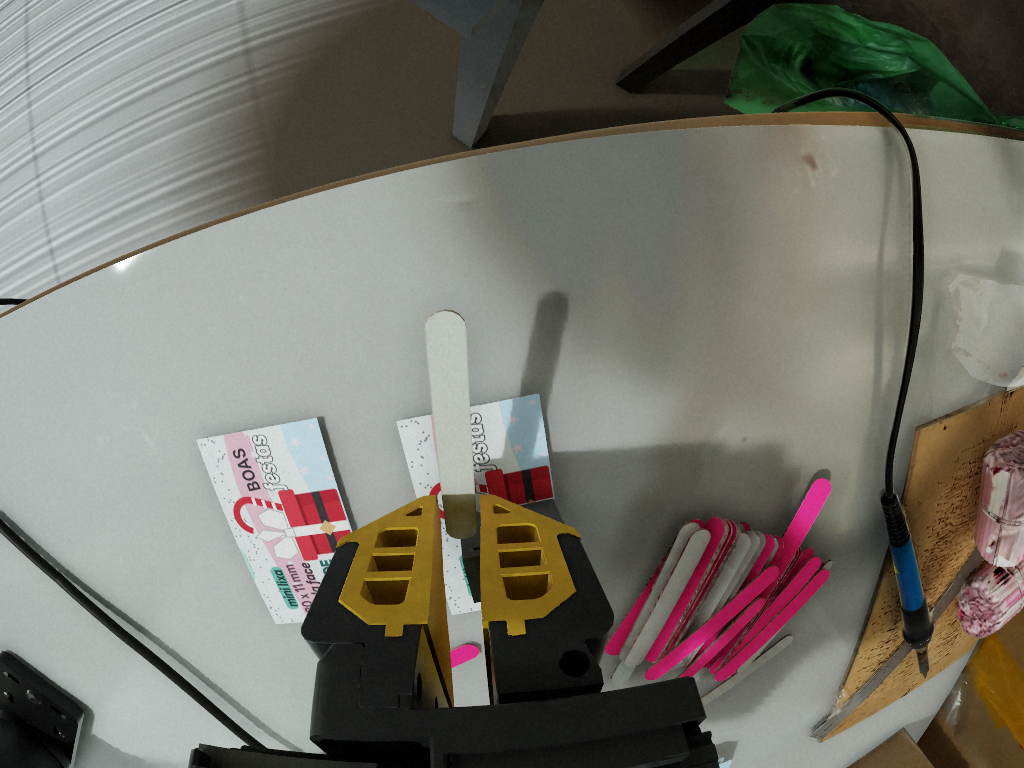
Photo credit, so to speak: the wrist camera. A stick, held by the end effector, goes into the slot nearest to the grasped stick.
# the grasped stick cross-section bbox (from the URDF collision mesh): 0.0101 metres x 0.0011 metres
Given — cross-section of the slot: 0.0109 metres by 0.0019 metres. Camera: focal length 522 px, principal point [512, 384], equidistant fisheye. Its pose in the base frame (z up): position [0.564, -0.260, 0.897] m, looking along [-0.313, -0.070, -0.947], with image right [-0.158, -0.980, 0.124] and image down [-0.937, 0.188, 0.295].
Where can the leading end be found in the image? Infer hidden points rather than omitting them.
[462, 538]
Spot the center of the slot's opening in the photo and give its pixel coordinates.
[489, 546]
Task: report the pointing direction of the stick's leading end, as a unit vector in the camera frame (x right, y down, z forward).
[0.00, 0.84, 0.55]
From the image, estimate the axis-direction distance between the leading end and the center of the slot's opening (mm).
5.4
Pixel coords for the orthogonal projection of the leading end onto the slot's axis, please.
[486, 533]
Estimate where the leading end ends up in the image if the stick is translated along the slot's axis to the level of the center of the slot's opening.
[465, 550]
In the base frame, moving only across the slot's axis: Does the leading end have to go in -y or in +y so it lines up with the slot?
-y
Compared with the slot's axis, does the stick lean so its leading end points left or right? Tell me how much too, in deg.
6° left
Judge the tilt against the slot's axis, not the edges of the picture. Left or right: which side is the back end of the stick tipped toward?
Right
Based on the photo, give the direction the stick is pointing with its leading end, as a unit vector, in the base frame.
[-0.95, 0.12, -0.27]
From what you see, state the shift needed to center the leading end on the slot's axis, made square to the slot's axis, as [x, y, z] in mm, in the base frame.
[0.0, -7.9, -0.1]
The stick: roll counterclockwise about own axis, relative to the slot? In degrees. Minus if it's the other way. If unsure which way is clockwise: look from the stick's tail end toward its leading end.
-2
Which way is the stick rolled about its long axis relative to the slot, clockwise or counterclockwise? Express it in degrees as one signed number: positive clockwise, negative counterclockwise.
+2
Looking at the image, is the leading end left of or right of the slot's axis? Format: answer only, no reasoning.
Left
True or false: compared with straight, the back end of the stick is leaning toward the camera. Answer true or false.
true
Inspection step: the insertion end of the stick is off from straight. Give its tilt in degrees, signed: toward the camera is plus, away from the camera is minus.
-16°
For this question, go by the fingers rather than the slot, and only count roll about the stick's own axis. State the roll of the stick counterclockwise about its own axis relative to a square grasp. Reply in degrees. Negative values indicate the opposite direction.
+2
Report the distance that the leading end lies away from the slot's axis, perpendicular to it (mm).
7.9
